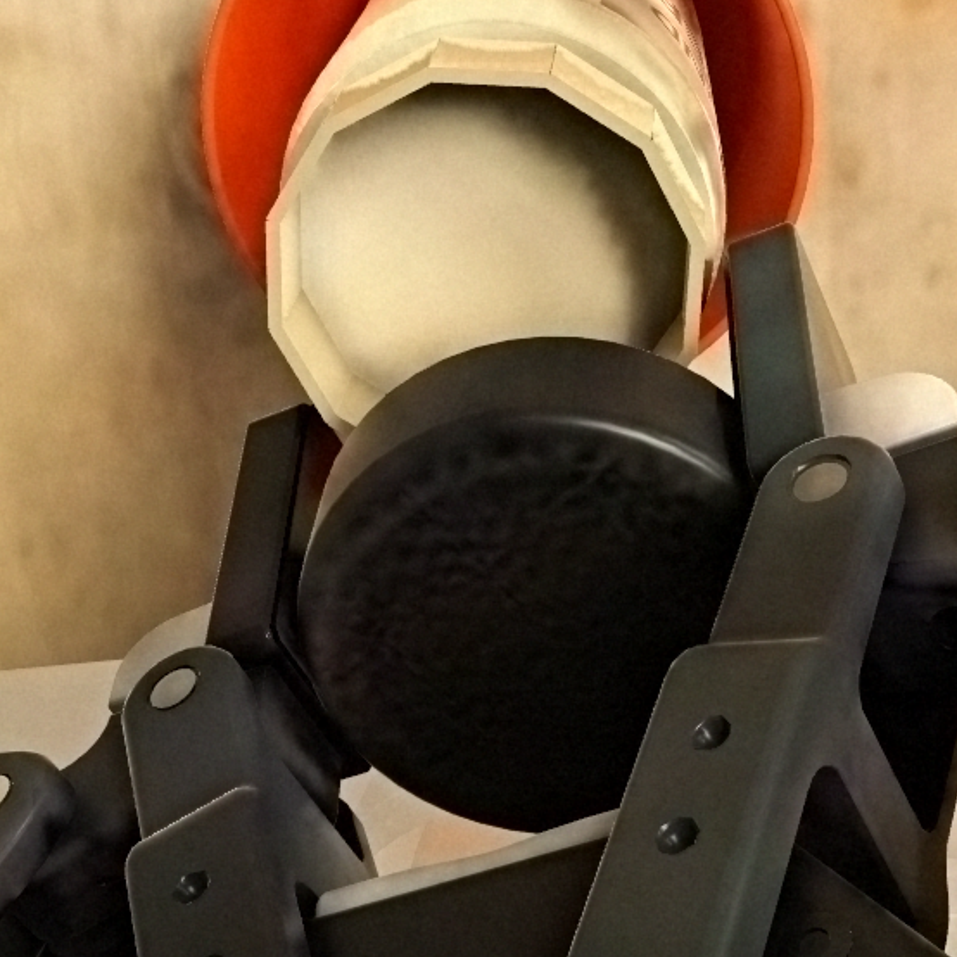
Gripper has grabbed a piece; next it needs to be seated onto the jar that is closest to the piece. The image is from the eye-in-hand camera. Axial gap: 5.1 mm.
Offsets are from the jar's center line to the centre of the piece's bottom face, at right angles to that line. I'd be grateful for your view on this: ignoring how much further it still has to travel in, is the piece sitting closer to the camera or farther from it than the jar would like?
farther
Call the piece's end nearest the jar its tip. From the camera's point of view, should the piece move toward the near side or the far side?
Toward the near side.
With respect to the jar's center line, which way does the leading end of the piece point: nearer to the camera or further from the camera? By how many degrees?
7 degrees nearer
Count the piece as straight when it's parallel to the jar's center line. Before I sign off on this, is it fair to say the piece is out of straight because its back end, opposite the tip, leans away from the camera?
Yes
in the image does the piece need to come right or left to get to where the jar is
left
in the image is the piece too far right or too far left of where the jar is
too far right
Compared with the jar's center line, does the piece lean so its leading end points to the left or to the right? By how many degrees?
1 degree left
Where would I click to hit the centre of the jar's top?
[484, 288]
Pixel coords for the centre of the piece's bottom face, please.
[562, 552]
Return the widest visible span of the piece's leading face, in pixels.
490
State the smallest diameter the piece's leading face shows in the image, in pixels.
406
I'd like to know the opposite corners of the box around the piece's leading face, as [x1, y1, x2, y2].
[318, 334, 807, 741]
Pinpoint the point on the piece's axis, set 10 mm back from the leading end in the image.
[557, 611]
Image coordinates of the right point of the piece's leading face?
[805, 587]
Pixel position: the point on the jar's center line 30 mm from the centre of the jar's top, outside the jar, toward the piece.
[455, 411]
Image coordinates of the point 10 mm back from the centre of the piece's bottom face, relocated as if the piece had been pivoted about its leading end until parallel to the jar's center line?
[557, 600]
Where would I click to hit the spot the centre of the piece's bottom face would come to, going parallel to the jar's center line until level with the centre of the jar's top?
[564, 529]
